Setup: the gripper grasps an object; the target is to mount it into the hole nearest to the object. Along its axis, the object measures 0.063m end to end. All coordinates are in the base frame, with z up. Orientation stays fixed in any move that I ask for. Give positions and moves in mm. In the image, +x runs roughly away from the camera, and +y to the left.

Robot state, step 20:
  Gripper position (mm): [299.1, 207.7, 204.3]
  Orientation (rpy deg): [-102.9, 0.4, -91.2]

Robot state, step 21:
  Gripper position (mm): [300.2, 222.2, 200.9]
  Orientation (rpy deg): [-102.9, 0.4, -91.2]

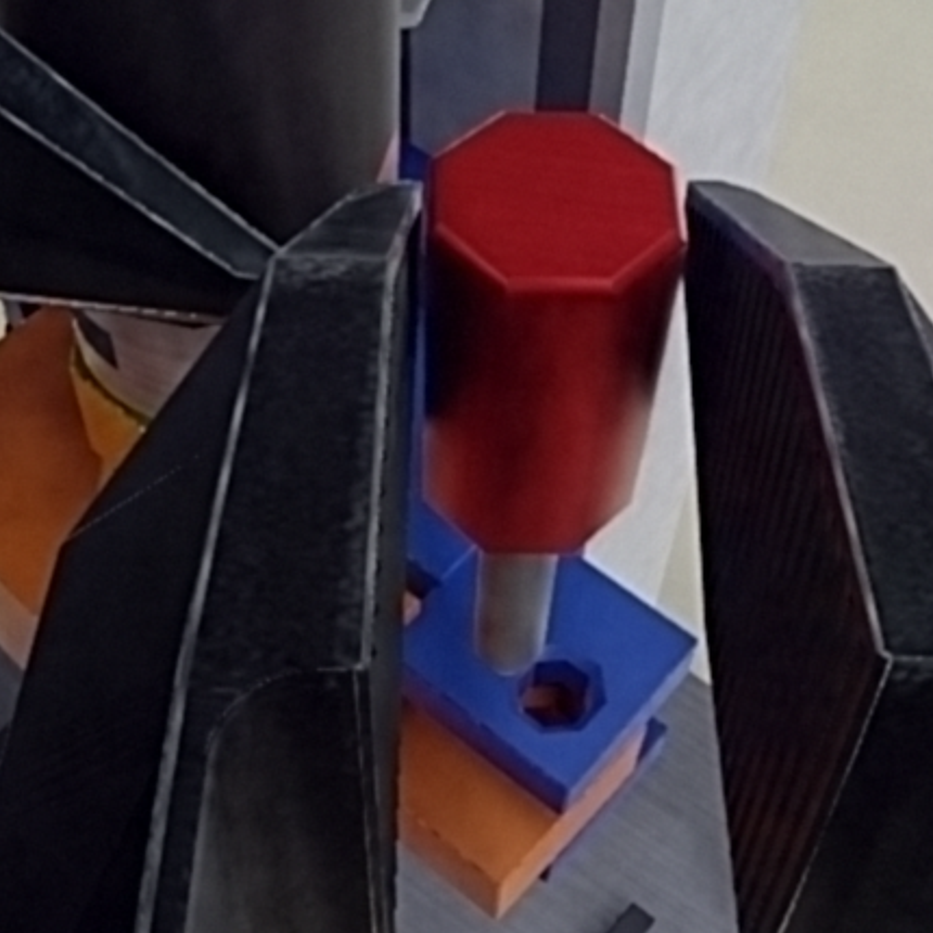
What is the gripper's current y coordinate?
222.2 mm

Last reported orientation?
[-102.9, 0.4, -91.2]

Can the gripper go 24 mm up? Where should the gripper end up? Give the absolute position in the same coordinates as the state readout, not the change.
[300.2, 222.2, 224.9]

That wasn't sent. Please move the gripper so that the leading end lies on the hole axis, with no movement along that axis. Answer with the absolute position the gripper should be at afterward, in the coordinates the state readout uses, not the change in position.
[302.2, 216.7, 200.9]

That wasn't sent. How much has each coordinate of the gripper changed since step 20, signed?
[1.1, 14.5, -3.4]
